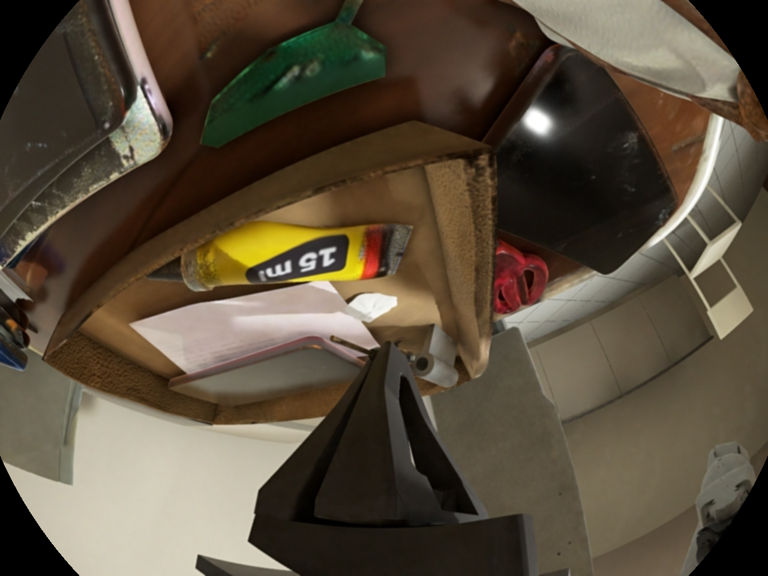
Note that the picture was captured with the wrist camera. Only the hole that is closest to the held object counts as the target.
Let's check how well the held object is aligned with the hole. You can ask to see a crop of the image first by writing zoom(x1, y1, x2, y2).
zoom(370, 310, 470, 410)
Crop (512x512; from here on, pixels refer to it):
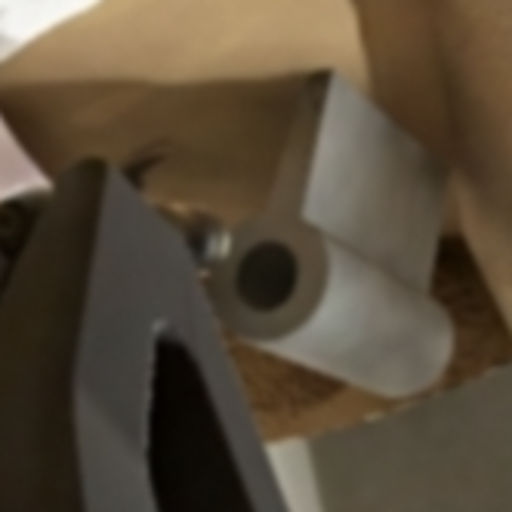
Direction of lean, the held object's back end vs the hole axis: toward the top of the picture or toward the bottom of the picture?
Down
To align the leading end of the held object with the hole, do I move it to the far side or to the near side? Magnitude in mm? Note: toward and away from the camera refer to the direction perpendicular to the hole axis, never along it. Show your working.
Leading end at (200, 240), hole at (266, 276)
Gap along the axis ≈ 19.2 mm
Pushed straight in, it lands at (283, 282)
Its miss has a component of 17.6 px to the near side
Scale that way ≈ 8.18 px/mm
Offset = 17.6 / 8.18 = 2.2 mm
Final answer: 2.2 mm to the far side
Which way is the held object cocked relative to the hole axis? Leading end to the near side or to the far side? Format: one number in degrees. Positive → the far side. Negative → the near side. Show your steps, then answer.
Leading end at (200, 240)
30 mm back along its center line: (40, 215)
If it were straight, that would be at (26, 149)
The difference has a component of 38.8 px to the near side
At about 9.96 px/mm, that's 38.8 / 9.96 = 3.9 mm
Its back end leans asin(3.9 / 30) = 7° that way, so its leading end points to the far side
Final answer: 7
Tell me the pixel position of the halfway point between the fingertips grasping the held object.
(100, 220)
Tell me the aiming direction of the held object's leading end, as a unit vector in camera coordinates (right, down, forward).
[0.49, 0.27, 0.83]
